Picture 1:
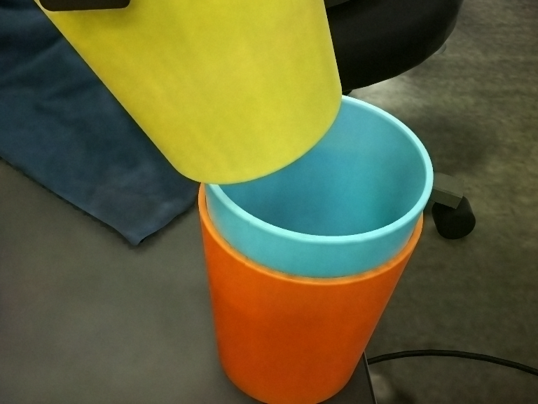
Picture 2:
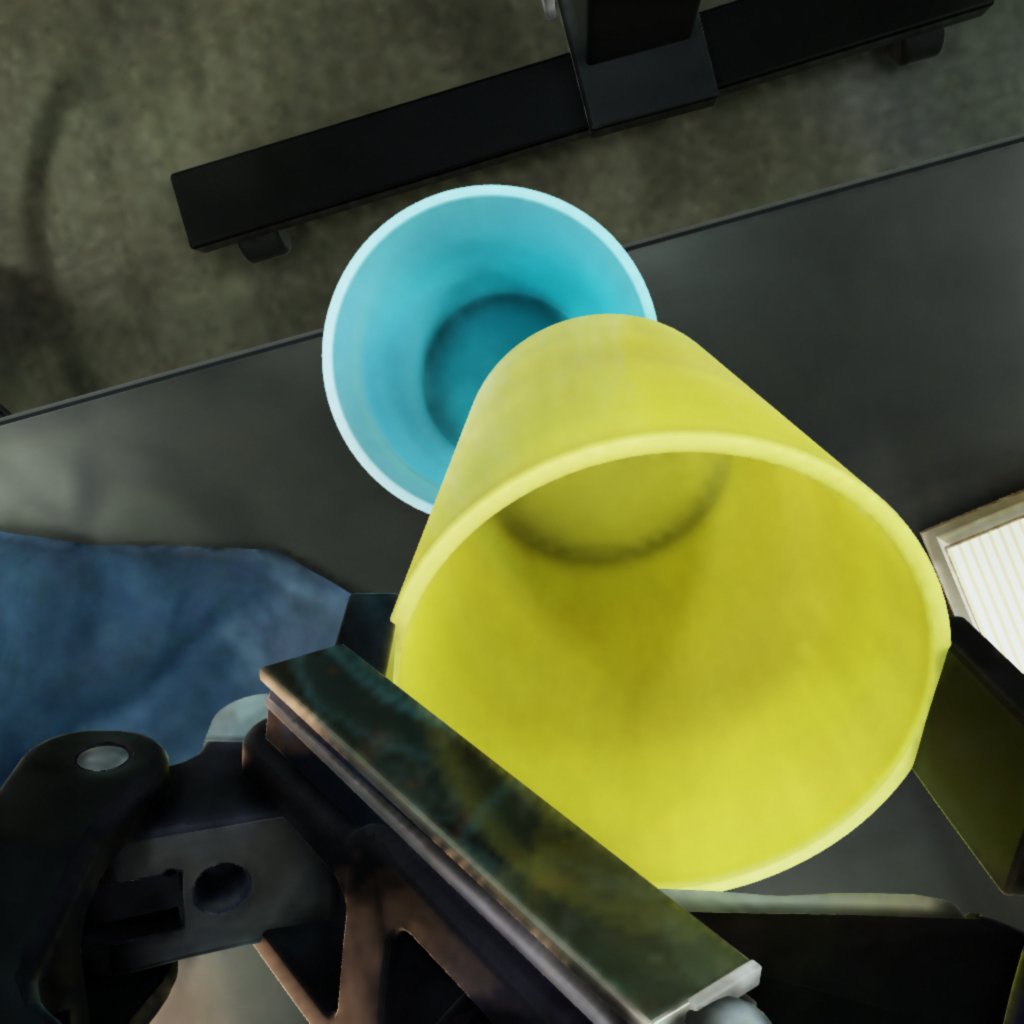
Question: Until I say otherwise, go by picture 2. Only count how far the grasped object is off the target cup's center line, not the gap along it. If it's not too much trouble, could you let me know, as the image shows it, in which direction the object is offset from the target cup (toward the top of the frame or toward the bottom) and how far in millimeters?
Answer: Toward the bottom of the frame, 20.3 mm

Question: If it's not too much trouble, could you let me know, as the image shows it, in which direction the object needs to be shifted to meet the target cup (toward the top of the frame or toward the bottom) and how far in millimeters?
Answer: Toward the top of the frame, 20.3 mm

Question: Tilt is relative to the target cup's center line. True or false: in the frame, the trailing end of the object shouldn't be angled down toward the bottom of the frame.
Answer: True

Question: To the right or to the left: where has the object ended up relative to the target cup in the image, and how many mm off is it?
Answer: To the right, 25.0 mm

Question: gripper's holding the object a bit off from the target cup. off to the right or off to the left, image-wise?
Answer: to the right

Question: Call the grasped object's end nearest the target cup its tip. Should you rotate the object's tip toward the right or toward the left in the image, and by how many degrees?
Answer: Toward the right, 4.3°
